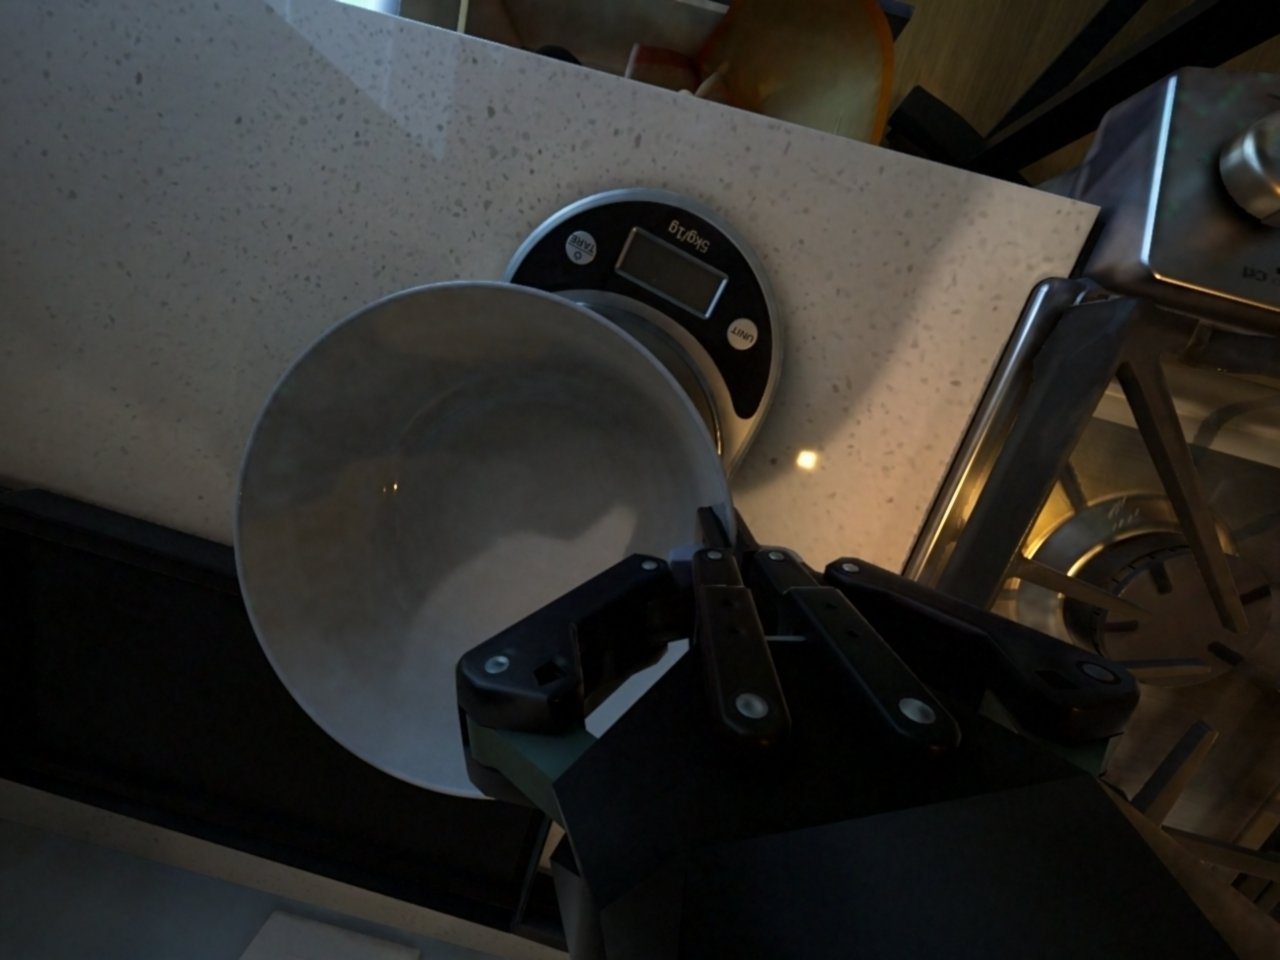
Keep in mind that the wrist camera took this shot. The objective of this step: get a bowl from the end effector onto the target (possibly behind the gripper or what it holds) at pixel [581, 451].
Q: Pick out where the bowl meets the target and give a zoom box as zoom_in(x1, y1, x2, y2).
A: zoom_in(170, 140, 870, 840)
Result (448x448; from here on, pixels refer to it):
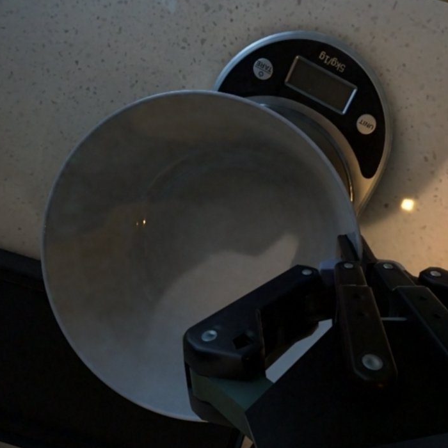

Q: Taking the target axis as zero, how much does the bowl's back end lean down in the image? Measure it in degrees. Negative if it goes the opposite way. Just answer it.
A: -10

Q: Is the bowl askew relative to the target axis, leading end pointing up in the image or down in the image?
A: down

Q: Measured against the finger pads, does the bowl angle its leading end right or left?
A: right

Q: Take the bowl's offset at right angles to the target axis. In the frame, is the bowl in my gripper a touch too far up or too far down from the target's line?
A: down

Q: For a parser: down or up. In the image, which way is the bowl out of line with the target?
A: down

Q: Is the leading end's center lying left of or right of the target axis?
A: left
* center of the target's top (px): [263, 199]
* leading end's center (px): [234, 242]
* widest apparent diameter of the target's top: 181 px
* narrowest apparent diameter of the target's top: 173 px
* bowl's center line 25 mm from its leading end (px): [222, 248]
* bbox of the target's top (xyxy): [176, 104, 353, 282]
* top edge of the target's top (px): [260, 103]
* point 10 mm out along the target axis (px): [260, 202]
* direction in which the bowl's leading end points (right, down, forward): [0.09, -0.07, 0.99]

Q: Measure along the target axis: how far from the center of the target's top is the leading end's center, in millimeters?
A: Hard to tell from this far: roughly 12 to 36 mm. A closer look would help.
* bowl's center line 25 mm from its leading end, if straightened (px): [223, 254]
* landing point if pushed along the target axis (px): [240, 235]
